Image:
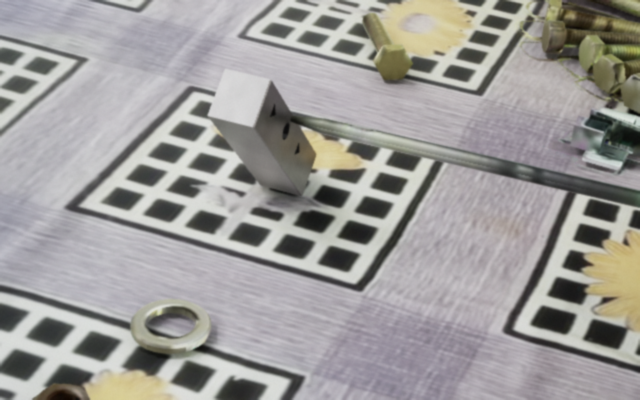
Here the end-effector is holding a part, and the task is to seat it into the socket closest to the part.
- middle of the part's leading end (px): [291, 118]
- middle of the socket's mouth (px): [286, 131]
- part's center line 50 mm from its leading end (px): [404, 145]
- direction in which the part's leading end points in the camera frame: [-0.89, -0.23, 0.40]
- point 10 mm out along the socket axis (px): [308, 136]
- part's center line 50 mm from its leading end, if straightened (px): [408, 147]
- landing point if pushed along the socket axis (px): [290, 118]

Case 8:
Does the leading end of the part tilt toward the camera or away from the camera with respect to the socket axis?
away

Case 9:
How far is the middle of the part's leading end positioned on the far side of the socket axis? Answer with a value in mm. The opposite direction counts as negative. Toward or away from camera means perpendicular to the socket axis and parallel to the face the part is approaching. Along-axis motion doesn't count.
1.2

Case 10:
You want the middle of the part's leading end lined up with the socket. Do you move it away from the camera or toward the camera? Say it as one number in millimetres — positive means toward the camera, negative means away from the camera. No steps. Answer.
1.2

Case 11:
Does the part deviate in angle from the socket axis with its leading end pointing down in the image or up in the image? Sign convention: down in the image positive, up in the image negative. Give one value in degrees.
0.3
